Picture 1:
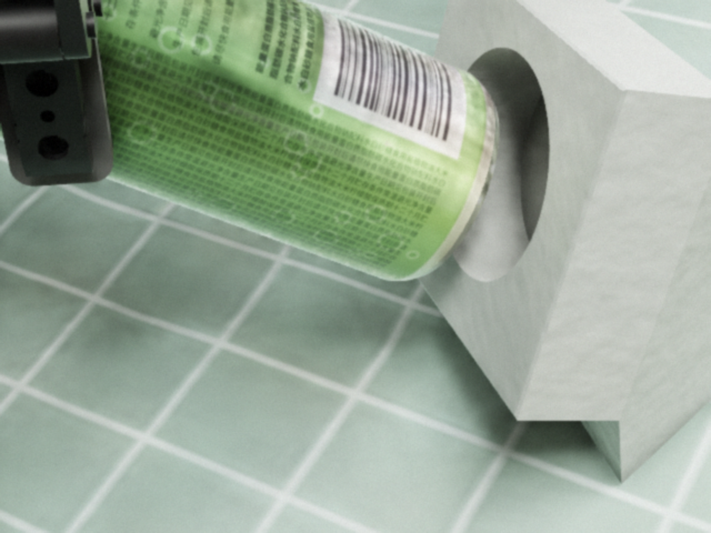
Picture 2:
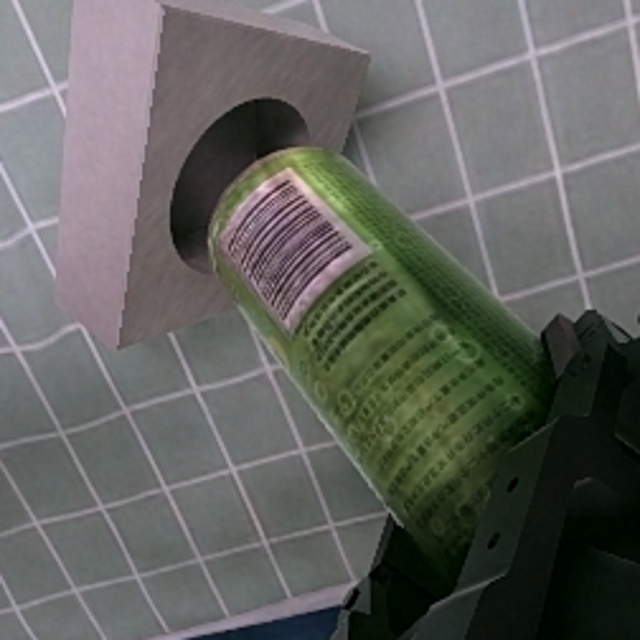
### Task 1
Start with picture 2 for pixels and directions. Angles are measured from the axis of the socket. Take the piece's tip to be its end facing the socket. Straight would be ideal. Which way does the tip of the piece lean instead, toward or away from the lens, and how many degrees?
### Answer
Away from the lens, 11°
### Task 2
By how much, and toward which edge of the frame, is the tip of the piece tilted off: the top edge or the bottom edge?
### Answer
12° toward the top edge
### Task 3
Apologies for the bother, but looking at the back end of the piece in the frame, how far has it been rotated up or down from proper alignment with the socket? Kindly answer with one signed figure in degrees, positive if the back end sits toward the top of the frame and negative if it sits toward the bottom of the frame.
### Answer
-12°
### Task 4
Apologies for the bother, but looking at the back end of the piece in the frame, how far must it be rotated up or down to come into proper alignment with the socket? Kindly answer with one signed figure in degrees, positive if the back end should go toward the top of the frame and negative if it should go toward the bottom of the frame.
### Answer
+12°
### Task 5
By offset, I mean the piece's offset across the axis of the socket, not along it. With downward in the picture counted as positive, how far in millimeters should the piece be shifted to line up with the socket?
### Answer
-1.4 mm
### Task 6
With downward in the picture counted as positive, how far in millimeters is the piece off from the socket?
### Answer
+1.4 mm
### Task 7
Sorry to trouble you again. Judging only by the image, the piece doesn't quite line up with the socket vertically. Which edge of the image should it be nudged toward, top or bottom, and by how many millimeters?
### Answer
Top, 1.4 mm
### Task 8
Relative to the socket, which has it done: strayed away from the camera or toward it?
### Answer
away
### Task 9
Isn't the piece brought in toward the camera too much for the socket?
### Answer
No
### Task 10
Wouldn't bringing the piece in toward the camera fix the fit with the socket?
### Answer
Yes
